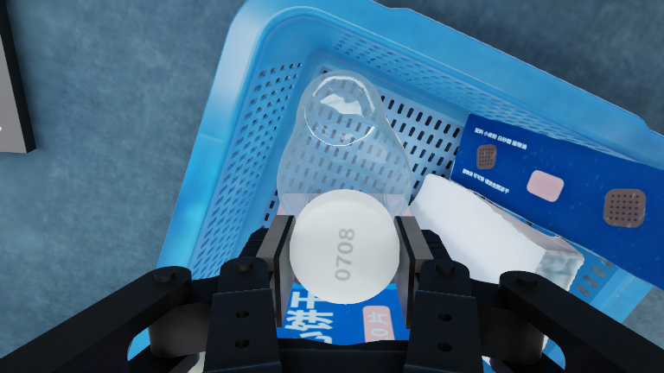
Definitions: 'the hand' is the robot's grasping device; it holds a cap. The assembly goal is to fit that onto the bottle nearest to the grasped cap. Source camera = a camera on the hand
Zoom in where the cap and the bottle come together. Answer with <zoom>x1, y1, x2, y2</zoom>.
<zoom>250, 130, 430, 310</zoom>
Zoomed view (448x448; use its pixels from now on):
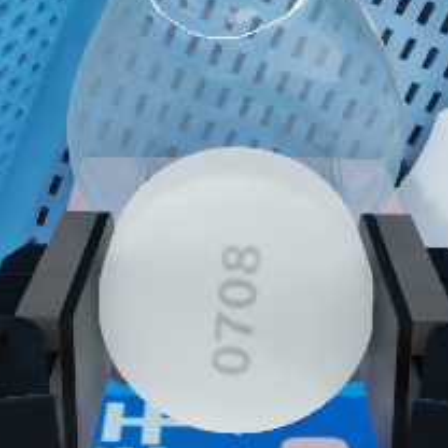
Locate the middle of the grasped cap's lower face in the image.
(236, 266)
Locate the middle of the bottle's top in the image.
(240, 229)
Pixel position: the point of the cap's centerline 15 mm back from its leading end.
(236, 306)
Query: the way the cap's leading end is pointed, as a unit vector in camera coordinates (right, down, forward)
[0.03, -0.24, 0.97]
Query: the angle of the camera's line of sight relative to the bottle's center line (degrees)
28°
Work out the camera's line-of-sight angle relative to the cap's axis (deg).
20°
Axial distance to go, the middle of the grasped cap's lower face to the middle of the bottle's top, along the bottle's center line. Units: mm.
6.0 mm
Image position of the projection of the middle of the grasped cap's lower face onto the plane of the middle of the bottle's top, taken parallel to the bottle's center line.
(235, 245)
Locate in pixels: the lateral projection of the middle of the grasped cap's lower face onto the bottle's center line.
(241, 249)
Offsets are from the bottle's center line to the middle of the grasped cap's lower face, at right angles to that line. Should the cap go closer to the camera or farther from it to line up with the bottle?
Closer
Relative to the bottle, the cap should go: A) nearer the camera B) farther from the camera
A
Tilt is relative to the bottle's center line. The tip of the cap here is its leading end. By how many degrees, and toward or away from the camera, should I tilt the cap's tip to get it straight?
10 degrees, toward the camera.
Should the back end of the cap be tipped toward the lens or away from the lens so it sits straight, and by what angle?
Away from the lens, 10°
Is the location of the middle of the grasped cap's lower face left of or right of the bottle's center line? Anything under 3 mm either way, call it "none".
none
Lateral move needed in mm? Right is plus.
0.8 mm
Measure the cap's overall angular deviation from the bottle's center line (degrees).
10°
